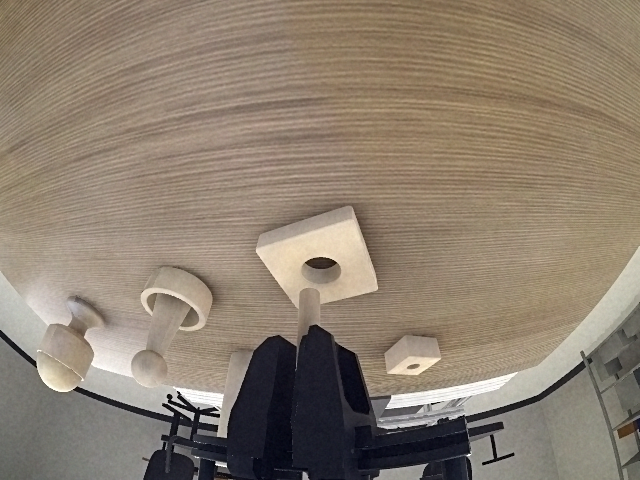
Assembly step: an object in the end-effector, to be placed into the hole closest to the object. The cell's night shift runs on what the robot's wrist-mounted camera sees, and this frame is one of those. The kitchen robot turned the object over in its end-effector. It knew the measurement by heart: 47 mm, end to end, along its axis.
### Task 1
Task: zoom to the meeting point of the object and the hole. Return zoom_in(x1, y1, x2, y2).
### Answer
zoom_in(270, 240, 370, 340)
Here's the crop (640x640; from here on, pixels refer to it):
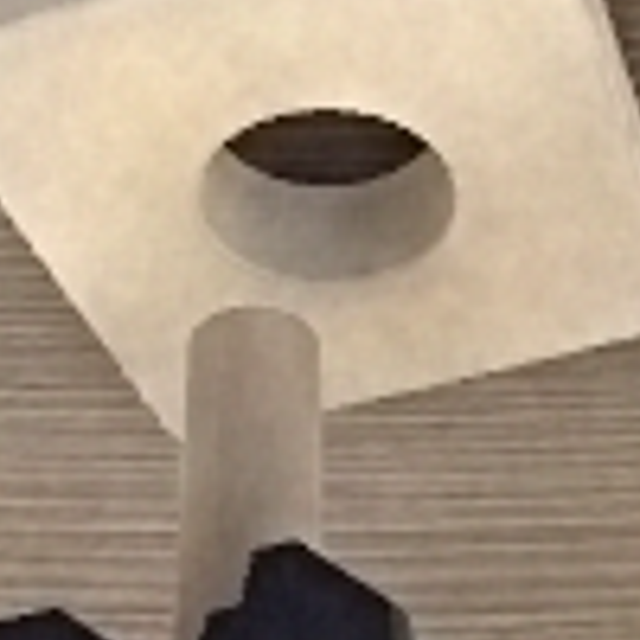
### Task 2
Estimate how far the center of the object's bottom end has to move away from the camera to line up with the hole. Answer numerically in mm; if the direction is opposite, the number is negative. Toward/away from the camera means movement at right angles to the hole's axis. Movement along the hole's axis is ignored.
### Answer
-4.7
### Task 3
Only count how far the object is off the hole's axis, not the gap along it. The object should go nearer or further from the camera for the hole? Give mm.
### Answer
Nearer, 4.7 mm.
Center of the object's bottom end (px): (254, 339)
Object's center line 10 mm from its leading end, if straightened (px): (249, 460)
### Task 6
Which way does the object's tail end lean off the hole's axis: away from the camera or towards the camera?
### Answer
Away
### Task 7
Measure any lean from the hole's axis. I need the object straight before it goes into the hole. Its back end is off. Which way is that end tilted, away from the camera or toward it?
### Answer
Away from the camera.
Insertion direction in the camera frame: [0.01, -0.65, 0.76]
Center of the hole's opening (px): (326, 205)
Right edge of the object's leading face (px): (320, 340)
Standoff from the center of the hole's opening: 8.2 mm
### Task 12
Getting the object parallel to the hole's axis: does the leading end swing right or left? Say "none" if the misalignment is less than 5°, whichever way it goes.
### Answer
none
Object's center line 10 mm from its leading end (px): (251, 465)
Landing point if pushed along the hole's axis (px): (258, 249)
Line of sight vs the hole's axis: 47°
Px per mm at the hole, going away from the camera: 9.9
